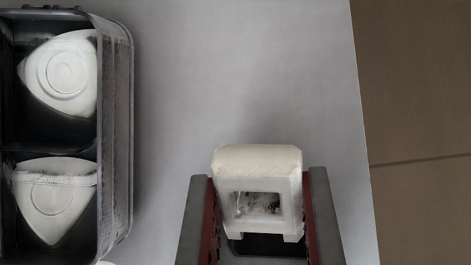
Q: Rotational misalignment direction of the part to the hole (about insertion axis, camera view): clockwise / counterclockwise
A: clockwise
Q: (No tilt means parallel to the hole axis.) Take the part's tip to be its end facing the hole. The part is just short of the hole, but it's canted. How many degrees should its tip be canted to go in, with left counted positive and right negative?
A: +6°
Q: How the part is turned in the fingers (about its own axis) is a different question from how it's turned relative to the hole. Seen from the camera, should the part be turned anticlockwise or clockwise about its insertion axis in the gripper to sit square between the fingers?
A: Anticlockwise
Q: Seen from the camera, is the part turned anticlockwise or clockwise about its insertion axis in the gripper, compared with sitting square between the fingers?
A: Clockwise
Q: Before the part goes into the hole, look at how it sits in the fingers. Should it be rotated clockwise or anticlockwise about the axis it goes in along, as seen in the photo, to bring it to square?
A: It should be rotated anticlockwise.
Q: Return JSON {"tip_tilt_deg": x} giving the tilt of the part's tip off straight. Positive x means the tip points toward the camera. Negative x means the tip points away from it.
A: {"tip_tilt_deg": -5}
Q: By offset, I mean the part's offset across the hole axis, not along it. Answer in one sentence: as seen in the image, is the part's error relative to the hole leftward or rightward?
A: Its error is leftward.
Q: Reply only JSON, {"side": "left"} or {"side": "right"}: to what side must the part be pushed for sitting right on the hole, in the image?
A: {"side": "right"}
